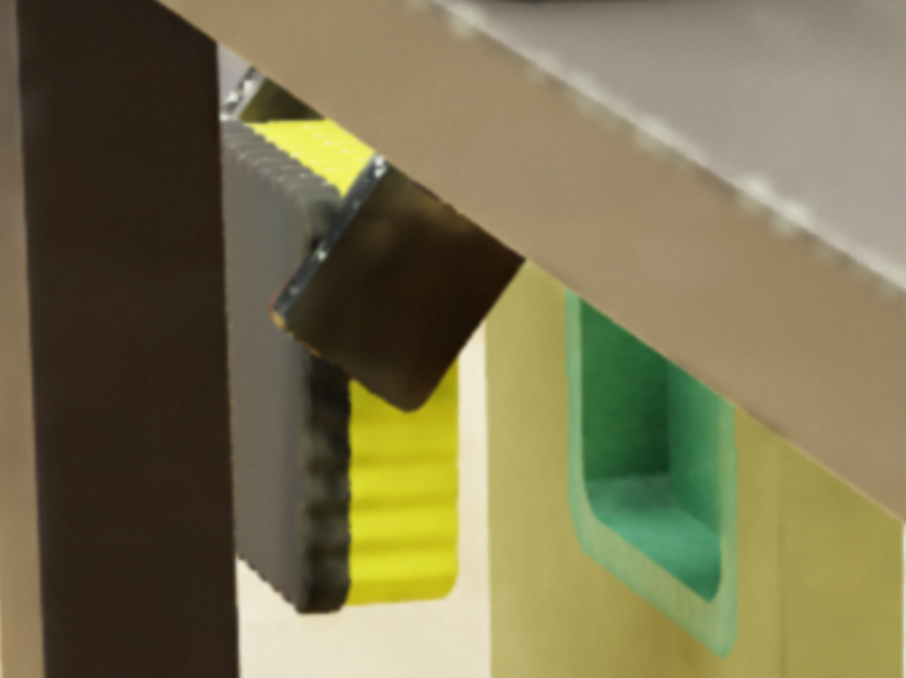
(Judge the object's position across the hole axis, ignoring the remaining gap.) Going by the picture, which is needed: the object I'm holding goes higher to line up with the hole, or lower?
lower
